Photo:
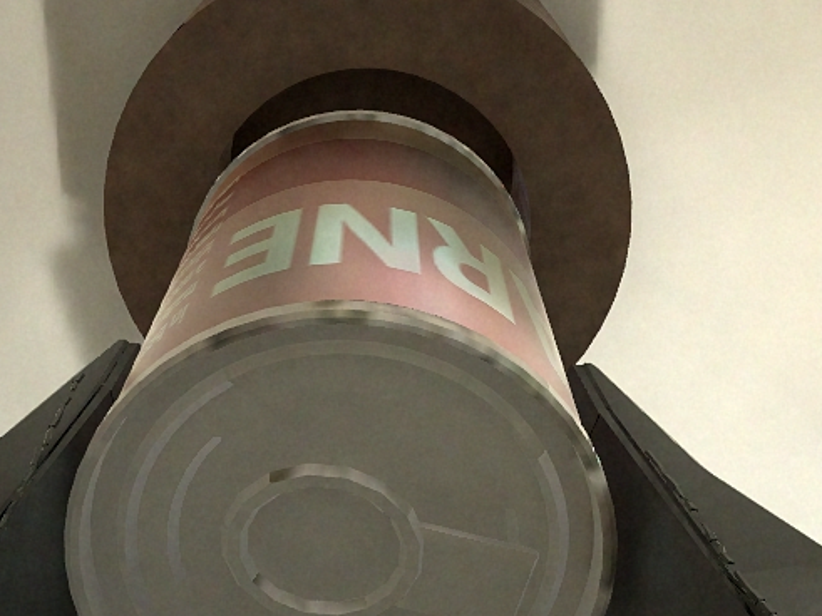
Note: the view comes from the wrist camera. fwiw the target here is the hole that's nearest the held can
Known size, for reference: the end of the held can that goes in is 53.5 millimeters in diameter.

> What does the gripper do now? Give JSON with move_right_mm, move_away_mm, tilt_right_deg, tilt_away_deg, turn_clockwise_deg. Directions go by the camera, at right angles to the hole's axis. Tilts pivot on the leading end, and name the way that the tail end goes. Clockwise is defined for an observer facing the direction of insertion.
{"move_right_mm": 0.9, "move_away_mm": 0.9, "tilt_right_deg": 0, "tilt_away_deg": 1, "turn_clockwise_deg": 0}
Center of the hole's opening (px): (368, 231)
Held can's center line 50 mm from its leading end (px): (352, 425)
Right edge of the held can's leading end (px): (529, 291)
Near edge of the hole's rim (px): (379, 68)
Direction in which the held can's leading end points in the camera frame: [-0.02, -0.41, 0.91]
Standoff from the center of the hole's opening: 26.2 mm
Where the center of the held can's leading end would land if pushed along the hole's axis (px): (363, 226)
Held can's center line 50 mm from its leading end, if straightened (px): (348, 433)
